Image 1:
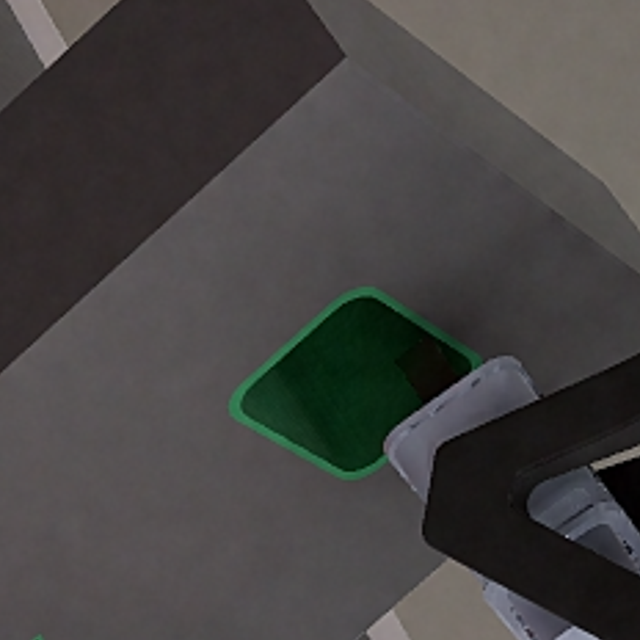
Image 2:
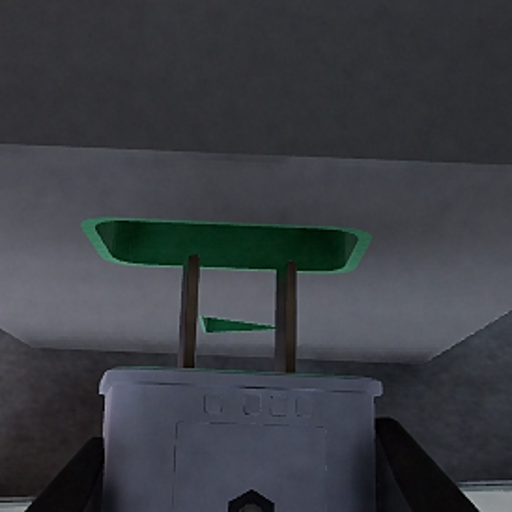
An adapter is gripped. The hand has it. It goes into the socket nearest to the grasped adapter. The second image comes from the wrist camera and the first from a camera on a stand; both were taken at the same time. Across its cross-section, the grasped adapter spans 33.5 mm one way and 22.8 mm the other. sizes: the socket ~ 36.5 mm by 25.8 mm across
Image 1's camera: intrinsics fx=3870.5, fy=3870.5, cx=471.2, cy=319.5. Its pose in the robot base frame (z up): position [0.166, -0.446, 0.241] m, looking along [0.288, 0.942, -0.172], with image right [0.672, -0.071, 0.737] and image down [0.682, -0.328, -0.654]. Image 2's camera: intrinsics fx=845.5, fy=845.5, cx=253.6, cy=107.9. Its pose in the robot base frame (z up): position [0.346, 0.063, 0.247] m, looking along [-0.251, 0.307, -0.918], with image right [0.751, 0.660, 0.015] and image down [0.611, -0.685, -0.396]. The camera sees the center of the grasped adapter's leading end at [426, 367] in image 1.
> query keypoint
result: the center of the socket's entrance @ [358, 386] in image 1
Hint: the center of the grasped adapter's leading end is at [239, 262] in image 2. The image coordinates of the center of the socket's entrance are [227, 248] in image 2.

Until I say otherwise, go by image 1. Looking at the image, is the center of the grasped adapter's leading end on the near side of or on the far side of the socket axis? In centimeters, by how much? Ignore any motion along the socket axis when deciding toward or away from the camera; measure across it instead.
0.04 cm to the near side
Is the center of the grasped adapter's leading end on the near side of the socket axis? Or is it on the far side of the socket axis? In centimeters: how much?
0.04 cm to the near side
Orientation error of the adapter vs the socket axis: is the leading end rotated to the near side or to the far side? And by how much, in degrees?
1° to the near side
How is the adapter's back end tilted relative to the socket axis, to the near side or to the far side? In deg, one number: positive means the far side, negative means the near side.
1
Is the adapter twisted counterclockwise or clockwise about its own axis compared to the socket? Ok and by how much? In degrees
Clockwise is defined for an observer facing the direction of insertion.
11° clockwise
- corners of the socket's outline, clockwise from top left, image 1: [228, 405], [360, 287], [483, 367], [357, 479]
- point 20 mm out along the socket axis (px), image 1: [423, 483]
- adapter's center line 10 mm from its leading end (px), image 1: [460, 415]
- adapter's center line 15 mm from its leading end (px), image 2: [235, 378]
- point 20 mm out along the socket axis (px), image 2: [219, 391]
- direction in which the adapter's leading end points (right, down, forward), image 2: [0.02, -0.92, 0.40]
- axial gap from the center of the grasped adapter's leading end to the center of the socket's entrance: 0.42 cm
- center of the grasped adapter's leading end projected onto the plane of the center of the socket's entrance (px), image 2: [240, 231]
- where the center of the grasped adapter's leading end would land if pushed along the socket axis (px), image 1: [413, 347]
